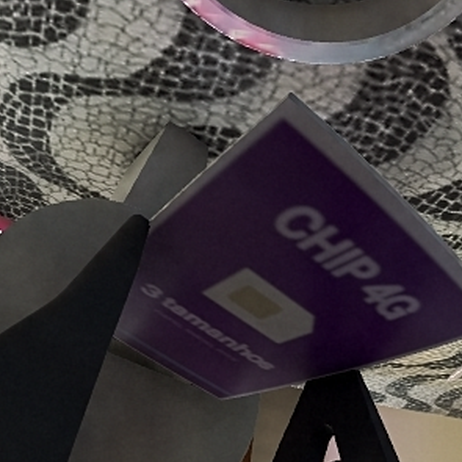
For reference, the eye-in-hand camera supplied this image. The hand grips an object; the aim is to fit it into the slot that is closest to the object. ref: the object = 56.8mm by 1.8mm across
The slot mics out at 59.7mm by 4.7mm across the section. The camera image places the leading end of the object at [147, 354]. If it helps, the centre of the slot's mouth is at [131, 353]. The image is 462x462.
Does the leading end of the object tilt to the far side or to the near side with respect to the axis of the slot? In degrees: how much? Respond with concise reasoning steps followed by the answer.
Leading end at [147, 354]
50 mm back along its center line: [255, 309]
If it were straight, that would be at [264, 301]
The difference has a component of 11.2 px to the near side
At about 3.29 px/mm, that's 11.2 / 3.29 = 3.4 mm
Its rear end leans asin(3.4 / 50) = 4° that way, so its leading end points to the far side
Answer: 4° to the far side
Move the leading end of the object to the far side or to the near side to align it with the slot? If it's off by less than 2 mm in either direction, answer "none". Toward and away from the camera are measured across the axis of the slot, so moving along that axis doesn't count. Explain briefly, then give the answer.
Leading end at [147, 354], slot at [131, 353]
Gap along the axis ≈ 7.9 mm
Pushed straight in, it lands at [134, 359]
Its miss has a component of 0.9 px to the far side
Scale that way ≈ 2.81 px/mm
Offset = 0.9 / 2.81 = 0.3 mm
Answer: none
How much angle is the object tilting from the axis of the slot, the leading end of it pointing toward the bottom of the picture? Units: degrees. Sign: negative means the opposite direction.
-1
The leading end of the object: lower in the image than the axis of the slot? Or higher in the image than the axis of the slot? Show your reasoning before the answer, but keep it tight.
Leading end at [147, 354], slot at [131, 353]
Gap along the axis ≈ 7.9 mm
Pushed straight in, it lands at [134, 359]
Its miss has a component of 7.1 px toward the bottom of the picture
Scale that way ≈ 3.27 px/mm
Offset = 7.1 / 3.27 = 2.2 mm
Answer: Lower
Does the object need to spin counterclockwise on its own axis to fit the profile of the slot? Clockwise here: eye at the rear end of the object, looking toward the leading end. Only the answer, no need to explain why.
Yes
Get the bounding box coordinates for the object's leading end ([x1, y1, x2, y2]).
[64, 300, 222, 399]
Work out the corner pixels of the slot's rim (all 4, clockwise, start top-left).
[44, 307], [209, 378], [207, 391], [39, 321]
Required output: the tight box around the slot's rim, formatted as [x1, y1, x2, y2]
[39, 307, 209, 391]
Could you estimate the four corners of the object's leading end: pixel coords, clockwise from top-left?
[67, 300], [222, 394], [220, 399], [64, 305]
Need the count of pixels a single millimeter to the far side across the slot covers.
2.8
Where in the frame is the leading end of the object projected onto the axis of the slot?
[143, 348]
